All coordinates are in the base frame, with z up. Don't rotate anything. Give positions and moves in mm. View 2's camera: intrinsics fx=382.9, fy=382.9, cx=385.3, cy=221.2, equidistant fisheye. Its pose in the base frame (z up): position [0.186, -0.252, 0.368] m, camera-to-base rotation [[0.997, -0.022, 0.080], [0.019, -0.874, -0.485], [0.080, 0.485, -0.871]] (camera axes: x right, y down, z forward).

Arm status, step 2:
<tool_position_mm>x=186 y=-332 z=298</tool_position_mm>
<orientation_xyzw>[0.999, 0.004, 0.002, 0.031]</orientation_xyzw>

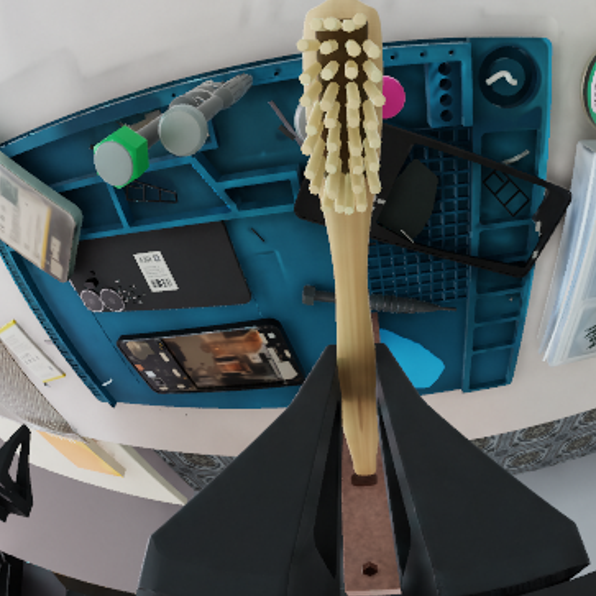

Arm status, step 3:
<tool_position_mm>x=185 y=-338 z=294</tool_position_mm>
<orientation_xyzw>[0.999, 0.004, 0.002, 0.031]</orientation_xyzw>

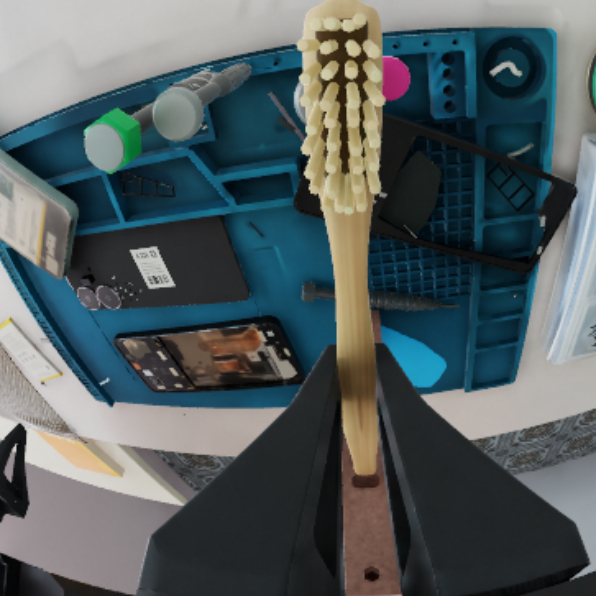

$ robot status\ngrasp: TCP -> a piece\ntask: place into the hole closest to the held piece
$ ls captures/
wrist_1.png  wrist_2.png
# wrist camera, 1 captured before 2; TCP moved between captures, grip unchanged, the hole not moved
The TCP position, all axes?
x=185 y=-338 z=294

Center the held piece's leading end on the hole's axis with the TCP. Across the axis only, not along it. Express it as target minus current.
x=0 y=0 z=3
